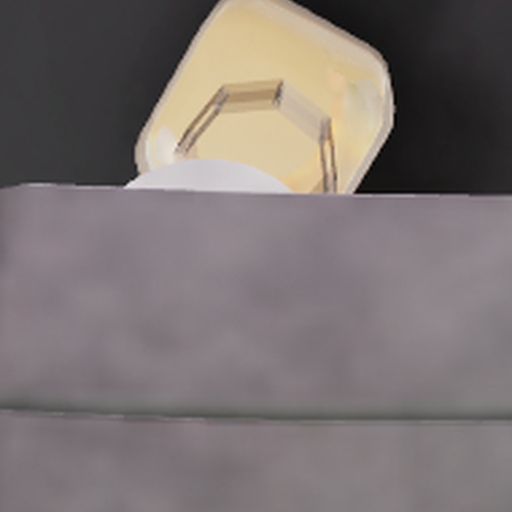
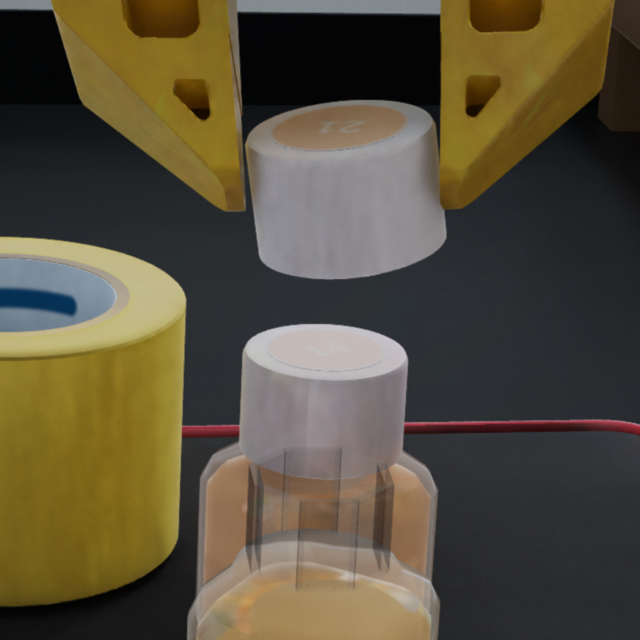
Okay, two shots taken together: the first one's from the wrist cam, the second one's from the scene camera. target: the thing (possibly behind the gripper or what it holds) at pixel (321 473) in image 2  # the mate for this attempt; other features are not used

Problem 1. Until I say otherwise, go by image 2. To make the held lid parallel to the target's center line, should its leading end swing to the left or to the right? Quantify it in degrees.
left, 9.0°
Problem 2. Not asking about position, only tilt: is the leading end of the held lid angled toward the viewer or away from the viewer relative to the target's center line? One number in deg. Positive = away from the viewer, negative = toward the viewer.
+2.9
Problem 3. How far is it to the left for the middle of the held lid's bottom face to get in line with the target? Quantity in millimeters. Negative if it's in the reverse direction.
+2.9
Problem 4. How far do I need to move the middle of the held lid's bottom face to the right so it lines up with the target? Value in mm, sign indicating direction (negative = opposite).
-2.9
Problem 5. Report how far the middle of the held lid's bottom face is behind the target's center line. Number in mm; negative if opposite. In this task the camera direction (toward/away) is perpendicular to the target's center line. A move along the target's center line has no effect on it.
+2.5
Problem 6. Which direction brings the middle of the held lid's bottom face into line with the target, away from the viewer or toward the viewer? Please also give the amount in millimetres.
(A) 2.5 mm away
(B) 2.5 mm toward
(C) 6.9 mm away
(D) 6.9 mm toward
B
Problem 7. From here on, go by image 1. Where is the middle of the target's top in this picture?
(254, 178)
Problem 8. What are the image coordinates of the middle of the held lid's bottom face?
(205, 280)
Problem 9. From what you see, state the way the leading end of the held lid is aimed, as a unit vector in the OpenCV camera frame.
[-0.12, -0.06, 0.99]
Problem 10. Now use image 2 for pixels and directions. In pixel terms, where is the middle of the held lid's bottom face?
(353, 245)
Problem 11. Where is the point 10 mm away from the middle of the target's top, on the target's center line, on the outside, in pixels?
(324, 413)
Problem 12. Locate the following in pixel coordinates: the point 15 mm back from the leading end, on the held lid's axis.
(342, 151)
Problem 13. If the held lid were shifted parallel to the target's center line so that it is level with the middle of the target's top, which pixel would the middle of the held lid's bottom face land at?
(340, 468)
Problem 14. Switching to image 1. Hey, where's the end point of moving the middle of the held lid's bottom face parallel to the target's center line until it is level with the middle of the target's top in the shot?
(232, 194)
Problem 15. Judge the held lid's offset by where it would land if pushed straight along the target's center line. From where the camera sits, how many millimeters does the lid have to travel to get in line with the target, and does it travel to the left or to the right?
2.3 mm, to the right
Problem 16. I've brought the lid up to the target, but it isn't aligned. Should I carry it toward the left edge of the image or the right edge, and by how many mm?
The right edge, 2.3 mm
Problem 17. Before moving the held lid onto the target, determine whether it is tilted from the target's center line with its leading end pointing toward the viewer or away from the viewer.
away
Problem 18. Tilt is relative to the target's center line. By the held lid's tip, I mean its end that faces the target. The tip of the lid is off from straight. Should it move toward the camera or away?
toward
